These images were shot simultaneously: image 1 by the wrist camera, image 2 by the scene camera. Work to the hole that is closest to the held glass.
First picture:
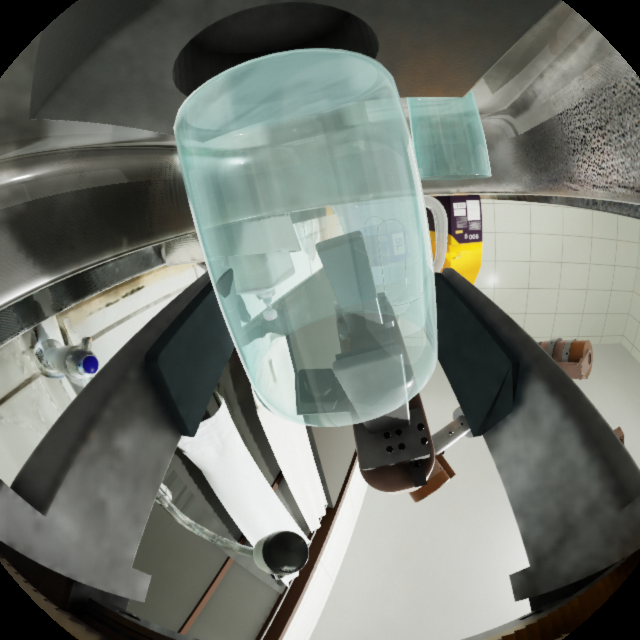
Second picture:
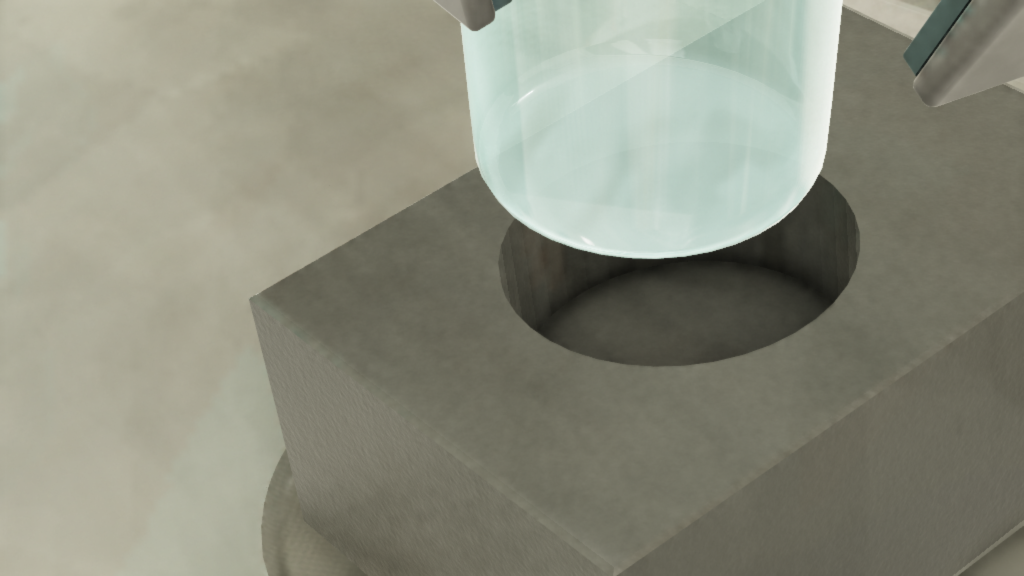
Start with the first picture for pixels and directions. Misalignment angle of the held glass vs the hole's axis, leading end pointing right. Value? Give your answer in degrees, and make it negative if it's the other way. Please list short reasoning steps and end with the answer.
Leading end at [281, 97]
50 mm back along its center line: [327, 289]
If it were straight, that would be at [316, 295]
The difference has a component of 12.3 px right
At about 3.96 px/mm, that's 12.3 / 3.96 = 3.1 mm
Its tail end leans asin(3.1 / 50) = 4° that way, so its leading end points left
Final answer: -4
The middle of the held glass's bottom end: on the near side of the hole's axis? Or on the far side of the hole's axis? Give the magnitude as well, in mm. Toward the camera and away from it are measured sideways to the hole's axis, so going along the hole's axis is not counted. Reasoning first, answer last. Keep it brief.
The first picture: leading end at [281, 97], hole at [276, 65]
The second picture: leading end at [649, 154], hole at [677, 247]
Let g be the gap along the axis, d the offset away from the first picture's camera, and s the offset to the right in the first picture
s ≈ -0.1 mm
In the first picture it looks 8.3 mm out along the axis: 0.86 g + 0.51 d = 8.3
In the second picture it looks 13.9 mm out along the axis: 0.79 g - 0.56 d + 0.26 s = 13.9
Solving: g = 13.3 mm, d = -6.1 mm
Final answer: 6.1 mm to the near side
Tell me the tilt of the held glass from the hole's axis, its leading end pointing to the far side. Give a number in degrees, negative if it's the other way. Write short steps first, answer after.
Leading end at [281, 97]
50 mm back along its center line: [327, 289]
If it were straight, that would be at [316, 295]
The difference has a component of 4.0 px to the far side
At about 1.16 px/mm, that's 4.0 / 1.16 = 3.4 mm
Its tail end leans asin(3.4 / 50) = 4° that way, so its leading end points to the near side
Final answer: -4
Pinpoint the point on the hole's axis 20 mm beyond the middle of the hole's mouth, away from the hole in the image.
[287, 128]
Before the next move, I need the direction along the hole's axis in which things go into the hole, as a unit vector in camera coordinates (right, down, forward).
[-0.16, -0.91, -0.38]
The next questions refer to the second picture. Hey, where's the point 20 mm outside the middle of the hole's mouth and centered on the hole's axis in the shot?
[666, 137]
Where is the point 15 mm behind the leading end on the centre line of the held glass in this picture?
[649, 70]
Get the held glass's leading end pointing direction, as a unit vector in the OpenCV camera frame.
[0.04, 0.76, 0.65]
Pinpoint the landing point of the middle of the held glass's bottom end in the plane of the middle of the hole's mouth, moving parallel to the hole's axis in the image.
[657, 226]
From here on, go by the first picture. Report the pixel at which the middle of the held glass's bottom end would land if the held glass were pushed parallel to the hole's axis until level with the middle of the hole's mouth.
[274, 54]
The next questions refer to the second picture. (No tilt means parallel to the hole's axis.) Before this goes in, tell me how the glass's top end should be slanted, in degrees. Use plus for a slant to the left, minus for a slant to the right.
+5°
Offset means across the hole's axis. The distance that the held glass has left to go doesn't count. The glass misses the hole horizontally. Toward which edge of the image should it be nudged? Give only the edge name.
right
